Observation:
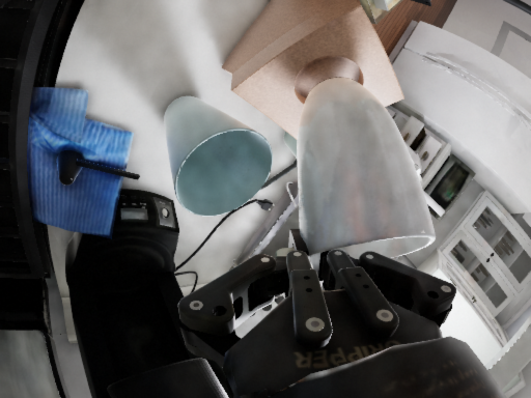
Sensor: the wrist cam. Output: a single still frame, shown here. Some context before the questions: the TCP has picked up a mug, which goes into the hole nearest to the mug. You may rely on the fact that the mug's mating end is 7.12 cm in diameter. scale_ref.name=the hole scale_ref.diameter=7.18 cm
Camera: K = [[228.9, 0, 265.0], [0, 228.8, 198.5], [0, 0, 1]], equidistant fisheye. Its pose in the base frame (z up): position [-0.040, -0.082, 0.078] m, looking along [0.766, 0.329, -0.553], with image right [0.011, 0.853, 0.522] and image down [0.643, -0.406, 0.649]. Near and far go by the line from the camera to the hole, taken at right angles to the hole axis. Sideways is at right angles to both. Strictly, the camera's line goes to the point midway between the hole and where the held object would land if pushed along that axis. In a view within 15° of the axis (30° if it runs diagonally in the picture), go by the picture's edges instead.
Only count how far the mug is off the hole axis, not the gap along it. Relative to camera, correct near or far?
Near
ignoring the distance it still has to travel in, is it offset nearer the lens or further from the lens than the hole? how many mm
further from the lens, 9.6 mm
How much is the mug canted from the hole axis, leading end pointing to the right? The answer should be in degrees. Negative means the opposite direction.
1
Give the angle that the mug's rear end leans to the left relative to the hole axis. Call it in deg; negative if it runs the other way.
1
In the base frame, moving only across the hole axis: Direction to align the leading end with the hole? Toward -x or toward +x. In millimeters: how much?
7.6 mm -x
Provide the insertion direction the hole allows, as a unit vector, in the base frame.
[-0.28, 0.47, -0.84]
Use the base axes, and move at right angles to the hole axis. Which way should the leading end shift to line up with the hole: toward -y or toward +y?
-y
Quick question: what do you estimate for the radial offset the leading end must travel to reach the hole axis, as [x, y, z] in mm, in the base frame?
[-7.6, -5.9, -0.8]
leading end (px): [336, 101]
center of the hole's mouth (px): [329, 85]
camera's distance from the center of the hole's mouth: 23.9 cm
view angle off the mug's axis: 44 degrees
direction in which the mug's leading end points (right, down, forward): [-0.02, -0.92, 0.40]
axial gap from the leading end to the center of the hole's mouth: 14.9 mm
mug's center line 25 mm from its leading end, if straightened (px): [342, 119]
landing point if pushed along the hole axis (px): [333, 91]
